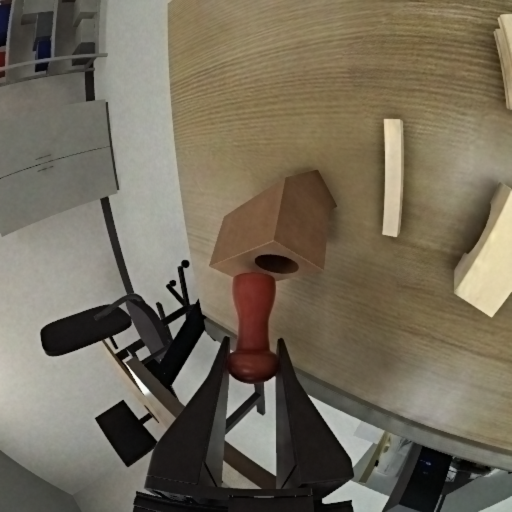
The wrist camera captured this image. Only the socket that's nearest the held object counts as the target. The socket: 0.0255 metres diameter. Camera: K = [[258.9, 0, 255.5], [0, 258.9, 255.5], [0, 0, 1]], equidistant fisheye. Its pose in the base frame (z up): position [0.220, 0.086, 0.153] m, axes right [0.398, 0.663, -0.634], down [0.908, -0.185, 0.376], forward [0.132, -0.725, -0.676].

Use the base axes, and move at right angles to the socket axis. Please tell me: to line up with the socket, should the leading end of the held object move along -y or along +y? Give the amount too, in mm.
+y, 9.4 mm

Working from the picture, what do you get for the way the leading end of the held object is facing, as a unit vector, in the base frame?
[-0.77, -0.11, -0.62]

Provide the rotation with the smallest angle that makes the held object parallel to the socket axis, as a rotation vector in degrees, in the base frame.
[5, -9, -4]

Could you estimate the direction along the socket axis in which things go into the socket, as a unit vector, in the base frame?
[-0.67, 0.00, -0.74]

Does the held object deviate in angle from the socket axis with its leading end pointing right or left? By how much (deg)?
left, 11°

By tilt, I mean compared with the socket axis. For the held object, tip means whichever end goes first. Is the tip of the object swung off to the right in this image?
No.

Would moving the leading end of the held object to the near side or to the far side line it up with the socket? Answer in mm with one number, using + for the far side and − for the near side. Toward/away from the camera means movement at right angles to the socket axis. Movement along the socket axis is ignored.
-3.1

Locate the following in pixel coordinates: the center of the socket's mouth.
[276, 264]

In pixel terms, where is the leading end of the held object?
[254, 279]

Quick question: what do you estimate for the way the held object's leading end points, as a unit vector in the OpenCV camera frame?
[0.01, -0.92, 0.40]

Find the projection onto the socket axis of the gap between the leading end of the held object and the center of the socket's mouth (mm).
10.1 mm

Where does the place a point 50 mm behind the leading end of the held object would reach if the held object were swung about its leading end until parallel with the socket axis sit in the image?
[234, 367]

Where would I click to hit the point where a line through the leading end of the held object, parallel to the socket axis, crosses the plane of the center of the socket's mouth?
[257, 263]

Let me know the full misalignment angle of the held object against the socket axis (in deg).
11°
